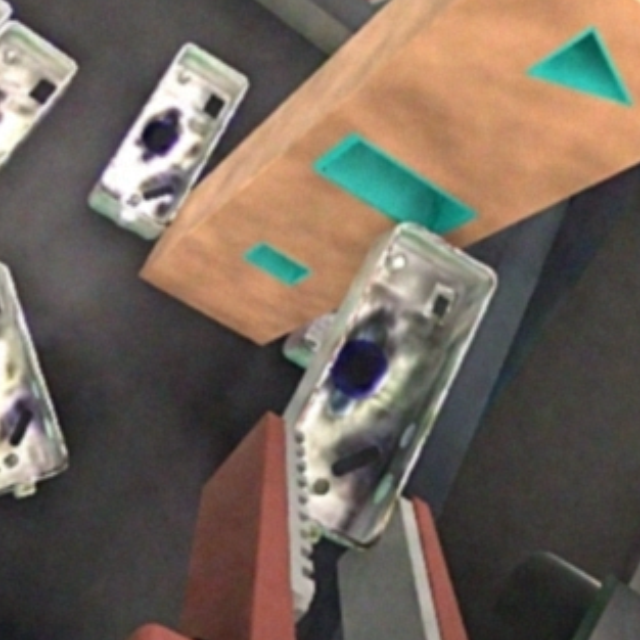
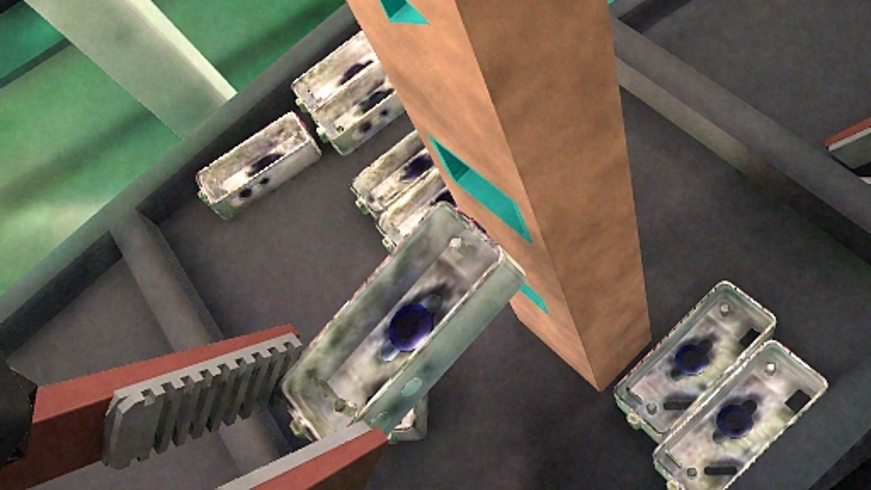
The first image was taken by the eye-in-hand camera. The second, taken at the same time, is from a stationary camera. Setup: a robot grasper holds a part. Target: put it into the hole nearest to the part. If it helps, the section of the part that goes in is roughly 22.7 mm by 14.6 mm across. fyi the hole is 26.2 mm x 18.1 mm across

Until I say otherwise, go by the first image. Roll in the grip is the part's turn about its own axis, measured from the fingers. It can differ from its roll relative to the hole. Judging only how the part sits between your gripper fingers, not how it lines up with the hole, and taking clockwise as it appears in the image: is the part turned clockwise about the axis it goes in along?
No
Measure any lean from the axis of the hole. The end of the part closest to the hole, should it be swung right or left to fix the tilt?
It should be swung left.
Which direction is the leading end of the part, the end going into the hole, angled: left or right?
right
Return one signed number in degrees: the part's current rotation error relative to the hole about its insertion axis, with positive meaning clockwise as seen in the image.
-6
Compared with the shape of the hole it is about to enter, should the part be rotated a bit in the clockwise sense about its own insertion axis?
Yes
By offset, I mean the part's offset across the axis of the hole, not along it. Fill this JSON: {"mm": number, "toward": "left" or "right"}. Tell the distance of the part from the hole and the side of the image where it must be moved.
{"mm": 13.3, "toward": "left"}
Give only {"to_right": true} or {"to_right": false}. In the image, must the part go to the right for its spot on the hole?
{"to_right": false}
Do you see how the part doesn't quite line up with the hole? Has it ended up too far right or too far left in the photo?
It's ended up too far right.
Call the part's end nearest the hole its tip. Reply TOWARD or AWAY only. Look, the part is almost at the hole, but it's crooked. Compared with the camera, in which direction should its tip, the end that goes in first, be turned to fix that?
AWAY
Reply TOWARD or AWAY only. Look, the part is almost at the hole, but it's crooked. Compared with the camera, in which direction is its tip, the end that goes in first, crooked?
TOWARD
